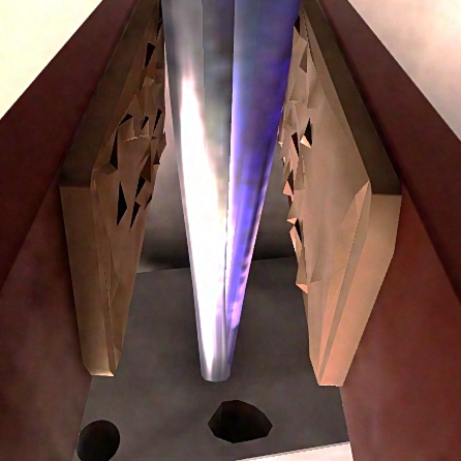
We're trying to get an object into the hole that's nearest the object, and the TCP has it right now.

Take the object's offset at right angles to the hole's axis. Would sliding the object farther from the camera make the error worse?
Yes

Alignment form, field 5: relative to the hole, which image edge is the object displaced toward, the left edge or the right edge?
Left edge

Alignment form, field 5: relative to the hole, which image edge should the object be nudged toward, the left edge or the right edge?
Right edge
